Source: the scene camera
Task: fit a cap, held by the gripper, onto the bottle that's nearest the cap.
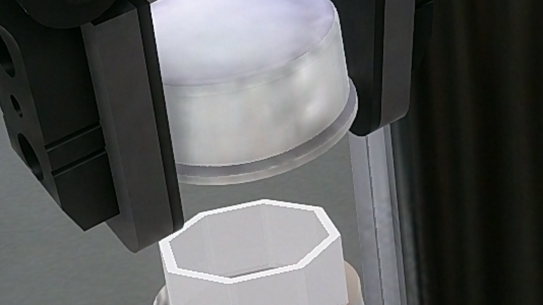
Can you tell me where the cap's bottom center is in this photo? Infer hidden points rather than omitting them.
[241, 117]
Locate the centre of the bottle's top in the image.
[248, 238]
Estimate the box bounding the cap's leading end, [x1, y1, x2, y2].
[126, 59, 358, 186]
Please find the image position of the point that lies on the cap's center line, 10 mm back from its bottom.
[228, 52]
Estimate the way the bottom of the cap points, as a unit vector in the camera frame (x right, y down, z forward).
[0.15, 0.83, 0.54]
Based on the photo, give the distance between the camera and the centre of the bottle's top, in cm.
15.8 cm
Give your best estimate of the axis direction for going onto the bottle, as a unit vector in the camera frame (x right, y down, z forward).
[0.13, 0.92, 0.37]
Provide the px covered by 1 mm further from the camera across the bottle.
3.1
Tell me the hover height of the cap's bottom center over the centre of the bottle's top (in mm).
17 mm
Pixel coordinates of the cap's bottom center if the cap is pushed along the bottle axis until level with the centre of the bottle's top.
[259, 233]
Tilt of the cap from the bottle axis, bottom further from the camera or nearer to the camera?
Further
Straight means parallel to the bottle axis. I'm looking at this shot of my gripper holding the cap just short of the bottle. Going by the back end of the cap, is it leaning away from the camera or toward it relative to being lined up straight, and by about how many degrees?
Toward the camera, 11°
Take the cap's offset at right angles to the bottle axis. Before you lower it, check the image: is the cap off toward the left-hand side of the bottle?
No
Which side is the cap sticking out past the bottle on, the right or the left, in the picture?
right
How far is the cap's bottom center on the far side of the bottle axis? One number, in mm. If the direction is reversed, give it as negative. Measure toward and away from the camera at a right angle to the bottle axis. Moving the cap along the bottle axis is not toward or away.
1
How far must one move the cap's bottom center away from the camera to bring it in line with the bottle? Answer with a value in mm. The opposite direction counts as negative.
-1
